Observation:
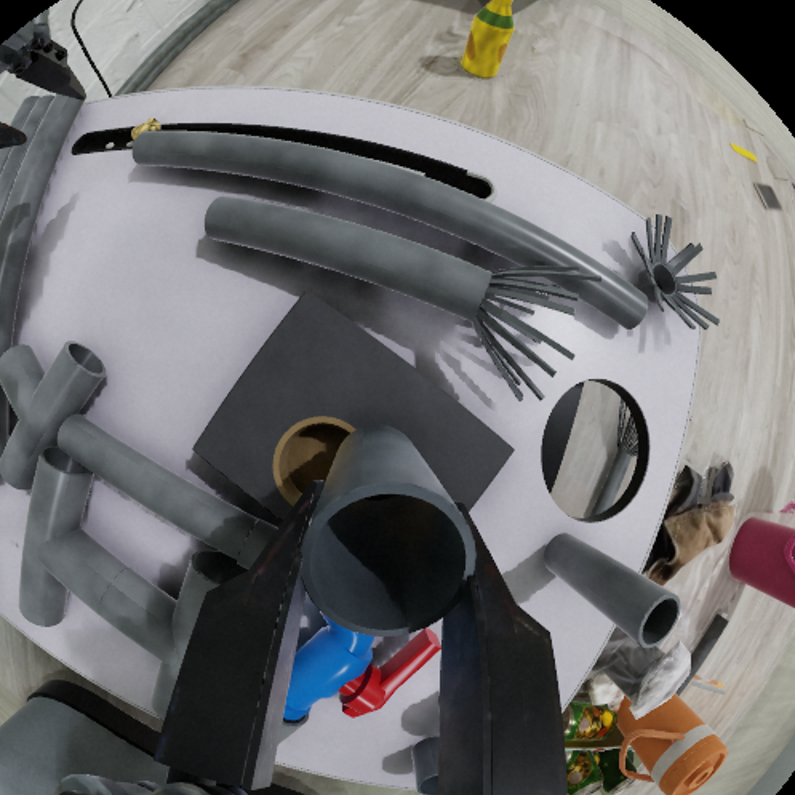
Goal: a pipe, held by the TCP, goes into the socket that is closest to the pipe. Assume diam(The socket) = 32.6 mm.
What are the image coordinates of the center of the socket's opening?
[322, 467]

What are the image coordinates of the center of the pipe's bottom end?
[376, 465]

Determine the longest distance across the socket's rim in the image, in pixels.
88 px

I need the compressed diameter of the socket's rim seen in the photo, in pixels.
86 px

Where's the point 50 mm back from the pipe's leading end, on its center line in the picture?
[383, 517]

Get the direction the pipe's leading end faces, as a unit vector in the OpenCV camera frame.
[0.03, -0.20, 0.98]

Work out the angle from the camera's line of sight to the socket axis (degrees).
9°

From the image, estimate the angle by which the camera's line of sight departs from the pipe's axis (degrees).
13°

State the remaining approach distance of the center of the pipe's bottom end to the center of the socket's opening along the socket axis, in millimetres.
Can't tell exactly from nearly end-on: probably 0 to 9 mm. A look from the side would settle it.

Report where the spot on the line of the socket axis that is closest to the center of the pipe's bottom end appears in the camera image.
[320, 469]

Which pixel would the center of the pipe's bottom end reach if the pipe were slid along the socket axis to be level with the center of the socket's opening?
[375, 463]

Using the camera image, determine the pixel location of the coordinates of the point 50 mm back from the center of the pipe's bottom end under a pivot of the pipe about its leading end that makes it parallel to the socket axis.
[386, 492]

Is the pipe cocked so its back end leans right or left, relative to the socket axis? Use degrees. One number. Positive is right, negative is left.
-1

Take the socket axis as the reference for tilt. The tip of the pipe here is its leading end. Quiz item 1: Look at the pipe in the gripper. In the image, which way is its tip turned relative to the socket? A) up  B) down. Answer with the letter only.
A

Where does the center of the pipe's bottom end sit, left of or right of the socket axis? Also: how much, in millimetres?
Right, 19.8 mm

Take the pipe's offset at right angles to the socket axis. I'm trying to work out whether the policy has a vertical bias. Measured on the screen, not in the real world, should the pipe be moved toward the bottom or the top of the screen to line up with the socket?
Bottom

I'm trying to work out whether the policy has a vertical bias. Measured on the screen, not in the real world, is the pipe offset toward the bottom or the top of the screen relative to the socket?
Top
